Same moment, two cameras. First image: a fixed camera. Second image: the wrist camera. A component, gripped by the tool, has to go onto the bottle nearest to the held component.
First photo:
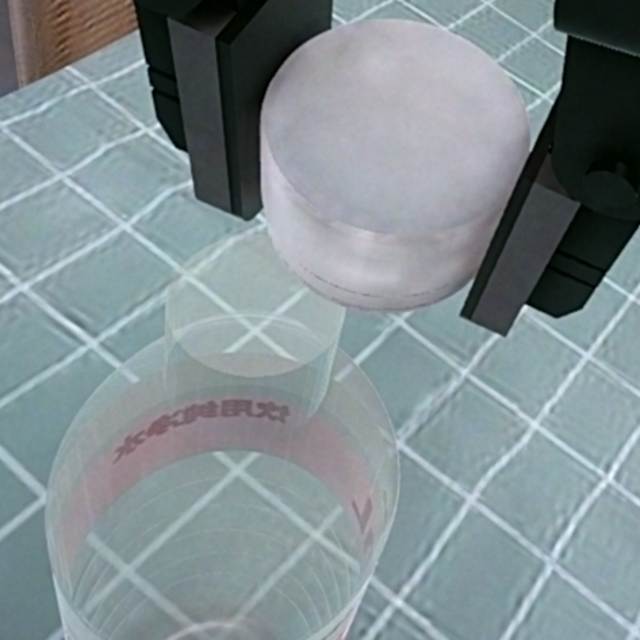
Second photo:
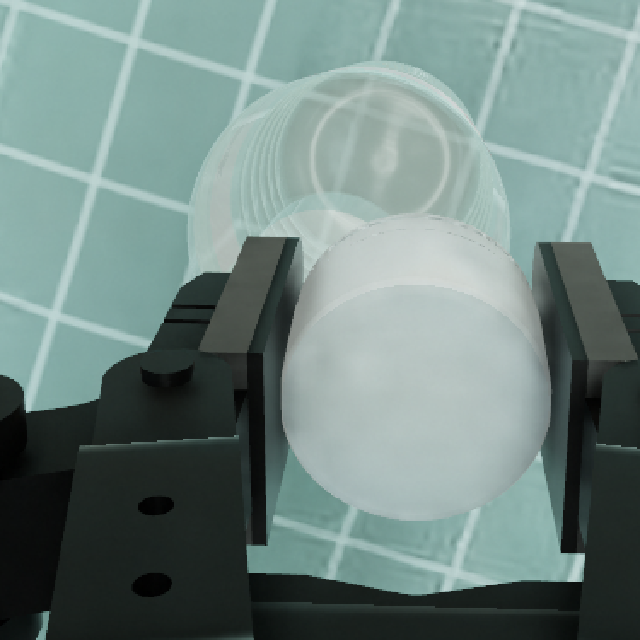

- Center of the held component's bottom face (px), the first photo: (386,206)
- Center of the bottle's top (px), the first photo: (259,301)
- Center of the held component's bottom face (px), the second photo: (416,325)
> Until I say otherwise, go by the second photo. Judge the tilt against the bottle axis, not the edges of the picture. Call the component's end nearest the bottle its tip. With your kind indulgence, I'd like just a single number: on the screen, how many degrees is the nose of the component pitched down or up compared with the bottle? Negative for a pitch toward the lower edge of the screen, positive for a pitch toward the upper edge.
+13°
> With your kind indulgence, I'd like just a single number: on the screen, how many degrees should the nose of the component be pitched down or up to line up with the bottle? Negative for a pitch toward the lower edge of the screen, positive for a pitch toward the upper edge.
-13°
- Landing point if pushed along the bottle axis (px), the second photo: (418,281)
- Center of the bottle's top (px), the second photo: (321,294)
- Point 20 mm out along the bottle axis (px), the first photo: (270,216)
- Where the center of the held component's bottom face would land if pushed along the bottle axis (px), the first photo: (353,328)
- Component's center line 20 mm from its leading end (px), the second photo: (415,404)
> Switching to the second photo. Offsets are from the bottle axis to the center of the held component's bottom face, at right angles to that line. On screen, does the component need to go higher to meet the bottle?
No
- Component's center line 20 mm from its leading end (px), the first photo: (401,122)
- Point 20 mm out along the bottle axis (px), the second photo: (308,324)
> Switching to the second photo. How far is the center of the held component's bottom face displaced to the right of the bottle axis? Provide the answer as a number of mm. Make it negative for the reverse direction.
14.7
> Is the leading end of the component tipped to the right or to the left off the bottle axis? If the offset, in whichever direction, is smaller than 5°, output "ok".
ok
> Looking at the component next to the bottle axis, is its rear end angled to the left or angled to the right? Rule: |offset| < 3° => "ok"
ok
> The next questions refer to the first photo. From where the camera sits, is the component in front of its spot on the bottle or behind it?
in front
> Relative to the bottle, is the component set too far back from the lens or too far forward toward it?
Too far forward toward the lens, 2.4 mm.
